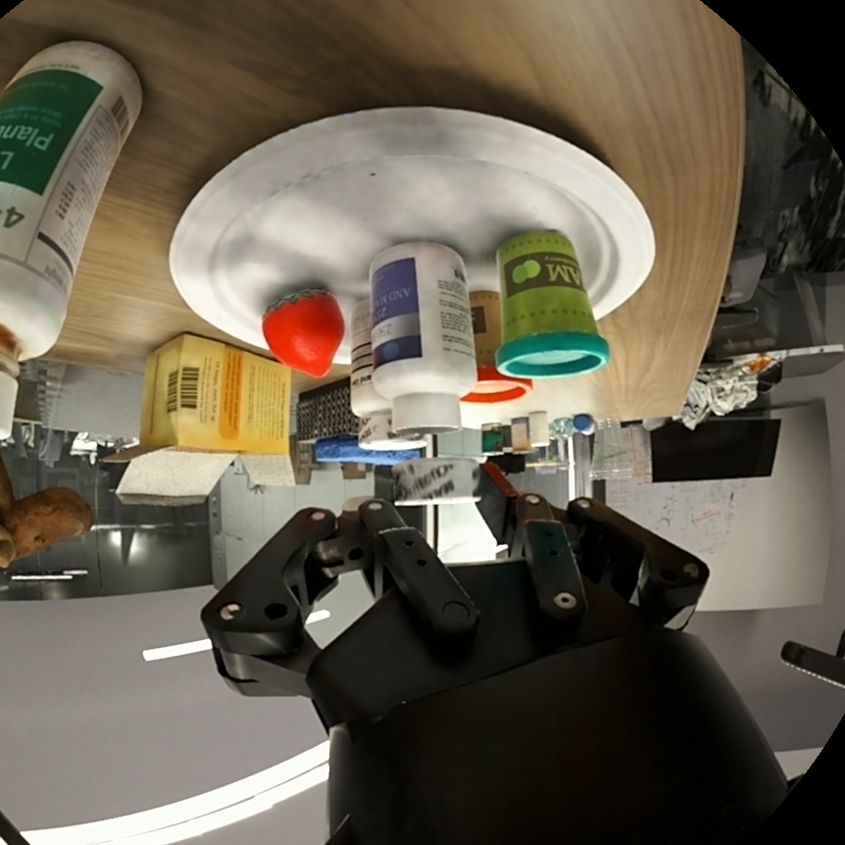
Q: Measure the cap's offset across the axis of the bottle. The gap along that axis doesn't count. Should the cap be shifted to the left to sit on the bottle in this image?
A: Yes

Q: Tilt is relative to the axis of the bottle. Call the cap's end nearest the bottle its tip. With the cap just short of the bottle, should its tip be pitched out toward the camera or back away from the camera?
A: Out toward the camera
